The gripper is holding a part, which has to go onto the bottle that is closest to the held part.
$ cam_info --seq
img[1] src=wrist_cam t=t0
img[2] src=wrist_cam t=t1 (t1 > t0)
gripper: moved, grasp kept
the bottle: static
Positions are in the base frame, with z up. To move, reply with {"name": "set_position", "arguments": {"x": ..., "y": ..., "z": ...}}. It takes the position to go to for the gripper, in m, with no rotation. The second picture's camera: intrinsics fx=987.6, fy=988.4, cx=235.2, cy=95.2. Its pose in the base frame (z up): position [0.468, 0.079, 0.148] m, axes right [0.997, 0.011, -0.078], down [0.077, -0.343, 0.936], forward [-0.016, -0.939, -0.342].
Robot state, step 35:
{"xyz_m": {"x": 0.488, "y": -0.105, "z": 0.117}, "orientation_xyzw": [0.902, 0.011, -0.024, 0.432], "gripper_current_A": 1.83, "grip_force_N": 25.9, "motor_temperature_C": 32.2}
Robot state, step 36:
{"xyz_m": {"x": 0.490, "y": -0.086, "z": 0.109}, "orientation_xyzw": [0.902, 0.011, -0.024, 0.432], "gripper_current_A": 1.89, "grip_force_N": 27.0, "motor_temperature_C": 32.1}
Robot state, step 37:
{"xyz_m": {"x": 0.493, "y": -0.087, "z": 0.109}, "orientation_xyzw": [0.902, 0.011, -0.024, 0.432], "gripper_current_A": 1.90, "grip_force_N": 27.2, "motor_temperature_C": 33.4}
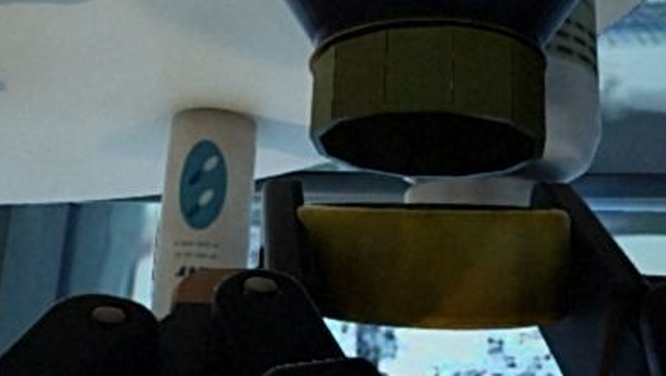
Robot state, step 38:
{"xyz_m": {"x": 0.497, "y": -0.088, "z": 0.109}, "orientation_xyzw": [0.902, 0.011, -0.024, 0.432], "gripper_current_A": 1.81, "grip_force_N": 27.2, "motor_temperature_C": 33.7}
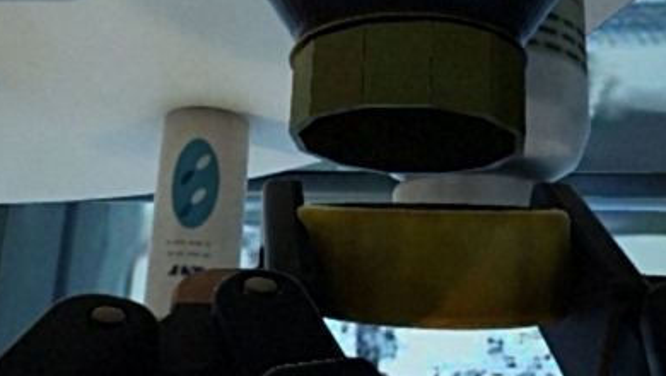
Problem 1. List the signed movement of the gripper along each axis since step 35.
{"x": 0.009, "y": 0.017, "z": -0.008}
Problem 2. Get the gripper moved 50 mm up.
{"name": "set_position", "arguments": {"x": 0.497, "y": -0.088, "z": 0.159}}
